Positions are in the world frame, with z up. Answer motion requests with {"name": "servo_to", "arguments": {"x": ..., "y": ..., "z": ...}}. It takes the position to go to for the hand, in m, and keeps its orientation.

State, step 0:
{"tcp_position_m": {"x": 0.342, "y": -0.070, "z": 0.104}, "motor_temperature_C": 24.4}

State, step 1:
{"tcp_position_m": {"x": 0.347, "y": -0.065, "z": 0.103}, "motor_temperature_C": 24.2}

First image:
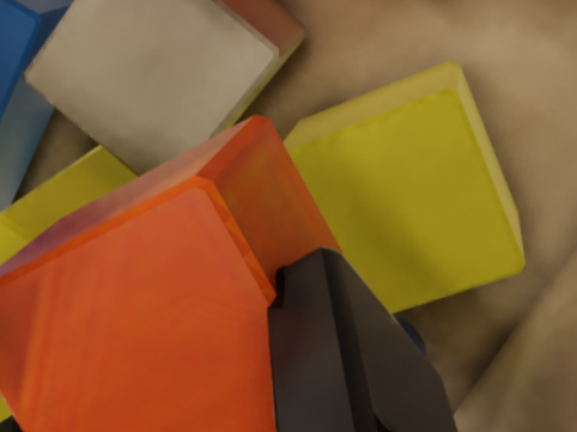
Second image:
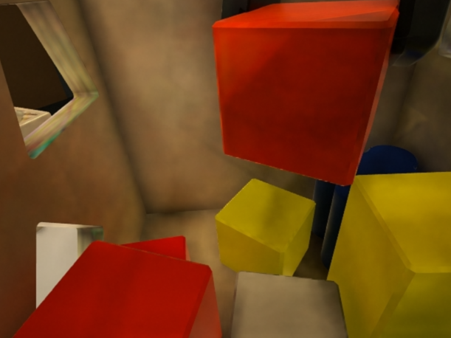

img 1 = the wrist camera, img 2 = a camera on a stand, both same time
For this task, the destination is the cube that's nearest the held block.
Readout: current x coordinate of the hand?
0.347

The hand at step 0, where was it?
{"x": 0.342, "y": -0.070, "z": 0.104}
